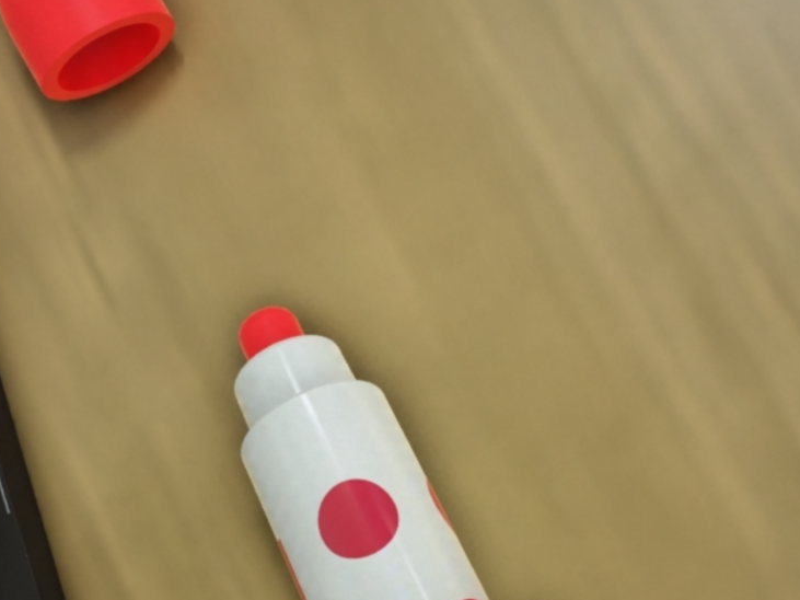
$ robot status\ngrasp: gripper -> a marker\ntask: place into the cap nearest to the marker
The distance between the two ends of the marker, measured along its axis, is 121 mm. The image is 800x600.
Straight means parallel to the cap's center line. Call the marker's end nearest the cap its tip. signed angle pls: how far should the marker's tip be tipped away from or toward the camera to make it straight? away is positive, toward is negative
-24°
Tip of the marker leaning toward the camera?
No
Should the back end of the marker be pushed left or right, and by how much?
Right, 4°
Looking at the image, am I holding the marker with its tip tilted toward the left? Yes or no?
No
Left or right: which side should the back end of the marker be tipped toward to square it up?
Right
